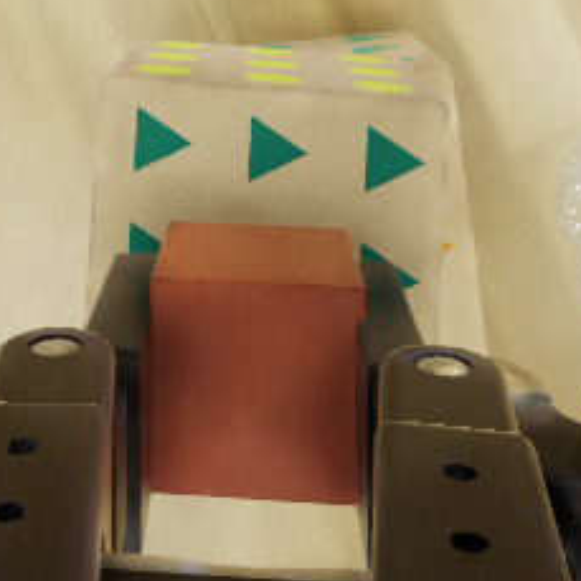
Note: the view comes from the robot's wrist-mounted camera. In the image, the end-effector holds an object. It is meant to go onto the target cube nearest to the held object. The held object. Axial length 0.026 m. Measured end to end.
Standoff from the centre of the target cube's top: 13 mm
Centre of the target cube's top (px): (262, 267)
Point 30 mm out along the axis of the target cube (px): (261, 344)
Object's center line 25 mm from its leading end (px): (256, 389)
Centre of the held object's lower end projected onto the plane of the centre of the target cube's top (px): (256, 283)
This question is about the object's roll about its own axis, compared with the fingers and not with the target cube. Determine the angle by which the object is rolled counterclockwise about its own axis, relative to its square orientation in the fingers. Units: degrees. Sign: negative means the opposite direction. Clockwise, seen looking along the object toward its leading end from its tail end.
0
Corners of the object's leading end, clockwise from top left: (167, 219), (347, 227), (346, 410), (164, 400)
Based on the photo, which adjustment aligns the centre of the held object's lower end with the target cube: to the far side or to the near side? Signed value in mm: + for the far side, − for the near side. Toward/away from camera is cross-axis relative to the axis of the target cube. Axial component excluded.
-2
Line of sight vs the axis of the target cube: 17°
